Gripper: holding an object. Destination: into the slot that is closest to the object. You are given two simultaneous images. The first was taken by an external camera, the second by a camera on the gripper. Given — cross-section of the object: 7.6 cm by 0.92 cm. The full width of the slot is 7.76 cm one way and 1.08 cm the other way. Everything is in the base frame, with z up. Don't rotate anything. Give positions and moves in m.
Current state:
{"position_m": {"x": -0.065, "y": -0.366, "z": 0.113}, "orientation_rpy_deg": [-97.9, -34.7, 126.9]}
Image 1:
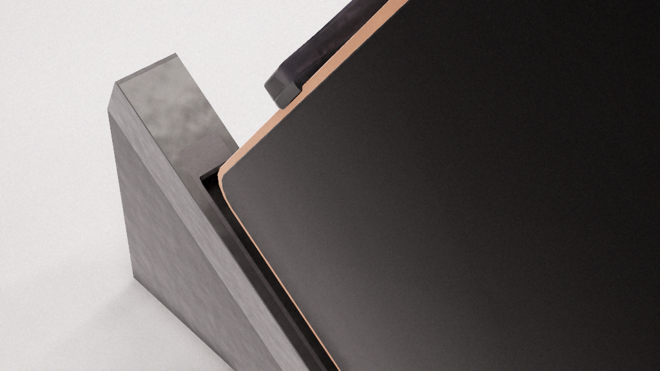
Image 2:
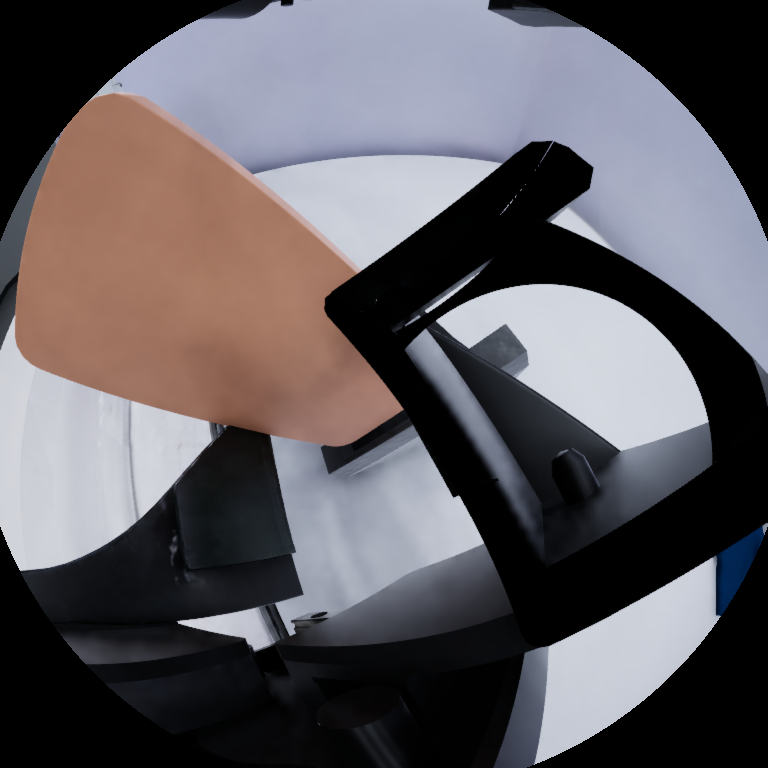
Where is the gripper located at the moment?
{"x": -0.065, "y": -0.366, "z": 0.113}
